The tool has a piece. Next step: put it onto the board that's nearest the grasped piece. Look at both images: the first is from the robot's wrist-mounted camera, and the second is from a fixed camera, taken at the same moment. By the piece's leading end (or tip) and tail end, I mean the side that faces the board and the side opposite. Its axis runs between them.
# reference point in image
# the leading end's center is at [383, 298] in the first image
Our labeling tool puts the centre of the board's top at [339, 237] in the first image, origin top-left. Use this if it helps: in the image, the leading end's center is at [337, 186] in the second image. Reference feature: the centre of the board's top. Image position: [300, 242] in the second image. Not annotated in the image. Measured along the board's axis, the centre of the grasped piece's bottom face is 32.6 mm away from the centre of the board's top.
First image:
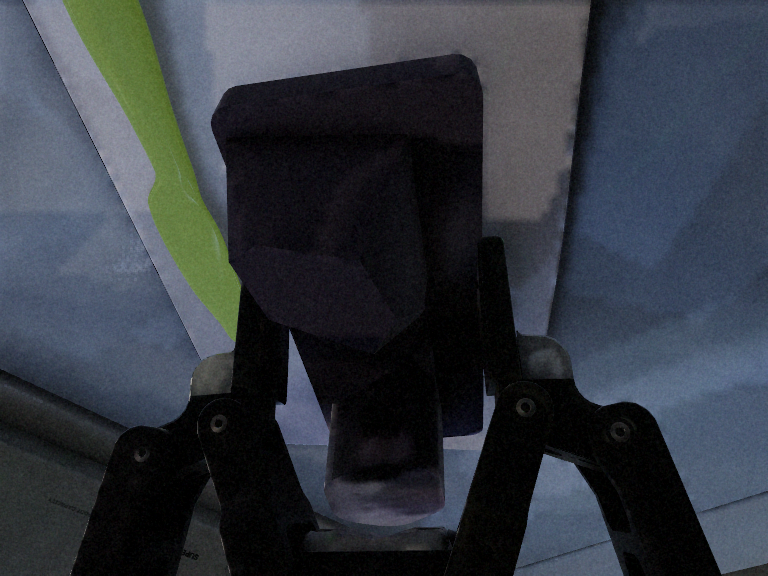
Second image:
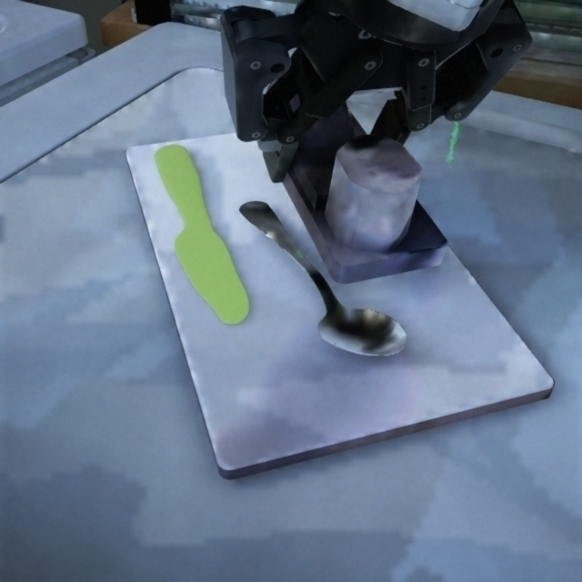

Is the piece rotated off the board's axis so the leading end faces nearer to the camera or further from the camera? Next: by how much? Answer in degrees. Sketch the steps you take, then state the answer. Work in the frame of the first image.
Leading end at [383, 298]
30 mm back along its center line: [382, 379]
If it were straight, that would be at [372, 372]
The difference has a component of 5.1 px further from the camera
At about 2.4 px/mm, that's 5.1 / 2.4 = 2.1 mm
Its tail end leans asin(2.1 / 30) = 4° that way, so its leading end points nearer to the camera
So: nearer, 4°

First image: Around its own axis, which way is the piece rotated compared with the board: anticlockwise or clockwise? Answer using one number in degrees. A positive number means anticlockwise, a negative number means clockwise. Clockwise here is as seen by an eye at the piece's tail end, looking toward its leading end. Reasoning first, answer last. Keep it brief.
Across its leading end, its midline runs from [292, 305] to [479, 290]
Matched to the board, that would run from [291, 304] to [479, 292]
So it's rolled about 1° anticlockwise
So: 1

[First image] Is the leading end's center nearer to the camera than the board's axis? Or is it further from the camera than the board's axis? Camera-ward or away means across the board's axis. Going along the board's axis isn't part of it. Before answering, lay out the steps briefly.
The first image: leading end at [383, 298], board at [339, 237]
The second image: leading end at [337, 186], board at [300, 242]
Let g be the gap along the axis, d the offset away from the first image's camera, and s the offset to the right in the first image
s ≈ 19.0 mm
In the first image it looks 14.1 mm out along the axis: 0.6 g + 0.8 d - 0.07 s = 14.1
In the second image it looks 29.8 mm out along the axis: 0.81 g - 0.58 d + 0.02 s = 29.8
Solving: g = 32.6 mm, d = -5.2 mm
So: nearer

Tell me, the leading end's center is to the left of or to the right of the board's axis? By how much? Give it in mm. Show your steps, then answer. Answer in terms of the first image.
Leading end at [383, 298], board at [339, 237]
Gap along the axis ≈ 32.6 mm
Pushed straight on, it lands at [393, 238]
Its miss has a component of 52.6 px to the right
Scale that way ≈ 2.77 px/mm
Offset = 52.6 / 2.77 = 19.0 mm
So: right, 19.0 mm

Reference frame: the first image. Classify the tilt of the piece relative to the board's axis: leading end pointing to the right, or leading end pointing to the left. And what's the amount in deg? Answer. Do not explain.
left, 6°

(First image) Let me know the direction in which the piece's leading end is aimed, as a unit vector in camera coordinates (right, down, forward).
[0.02, -0.72, 0.70]

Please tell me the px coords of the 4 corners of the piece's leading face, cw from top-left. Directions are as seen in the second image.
[246, 120], [339, 113], [448, 267], [335, 284]

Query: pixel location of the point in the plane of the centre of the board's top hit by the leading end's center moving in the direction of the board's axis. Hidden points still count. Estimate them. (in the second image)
[334, 237]

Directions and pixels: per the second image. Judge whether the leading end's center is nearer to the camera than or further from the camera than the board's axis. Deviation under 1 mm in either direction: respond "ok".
further

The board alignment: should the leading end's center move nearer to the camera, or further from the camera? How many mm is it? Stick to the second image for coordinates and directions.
nearer, 6.1 mm
